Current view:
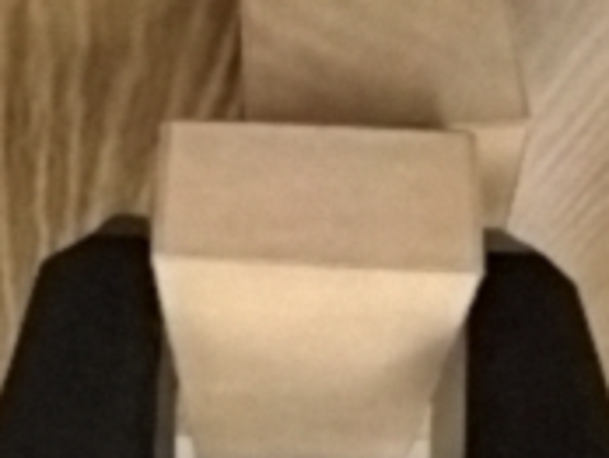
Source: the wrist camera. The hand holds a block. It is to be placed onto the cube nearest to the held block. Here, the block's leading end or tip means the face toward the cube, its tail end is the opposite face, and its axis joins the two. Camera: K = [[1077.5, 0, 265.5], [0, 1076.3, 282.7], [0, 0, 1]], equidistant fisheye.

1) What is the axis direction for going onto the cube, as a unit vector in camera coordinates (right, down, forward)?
[-0.04, -0.90, 0.44]
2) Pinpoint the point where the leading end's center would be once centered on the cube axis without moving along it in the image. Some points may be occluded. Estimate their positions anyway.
[392, 244]
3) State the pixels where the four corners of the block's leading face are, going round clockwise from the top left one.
[160, 116], [480, 125], [401, 370], [196, 365]
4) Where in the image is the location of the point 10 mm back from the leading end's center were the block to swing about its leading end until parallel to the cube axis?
[313, 352]
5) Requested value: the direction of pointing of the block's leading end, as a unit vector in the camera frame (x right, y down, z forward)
[0.03, -0.90, 0.43]
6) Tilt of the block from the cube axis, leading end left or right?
Right
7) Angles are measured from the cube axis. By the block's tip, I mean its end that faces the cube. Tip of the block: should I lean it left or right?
Left.
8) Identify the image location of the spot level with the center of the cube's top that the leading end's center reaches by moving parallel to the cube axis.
[305, 234]
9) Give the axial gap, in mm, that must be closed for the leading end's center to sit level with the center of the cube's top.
4.8 mm
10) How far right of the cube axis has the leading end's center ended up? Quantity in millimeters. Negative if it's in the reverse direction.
-9.6
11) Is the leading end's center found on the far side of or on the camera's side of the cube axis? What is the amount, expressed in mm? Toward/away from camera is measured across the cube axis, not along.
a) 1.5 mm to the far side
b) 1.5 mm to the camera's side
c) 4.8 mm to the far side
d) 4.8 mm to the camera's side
c
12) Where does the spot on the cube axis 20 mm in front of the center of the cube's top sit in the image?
[405, 374]
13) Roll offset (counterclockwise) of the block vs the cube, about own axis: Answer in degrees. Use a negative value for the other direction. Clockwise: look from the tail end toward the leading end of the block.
-5
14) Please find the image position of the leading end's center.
[308, 271]
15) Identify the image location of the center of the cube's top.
[388, 206]
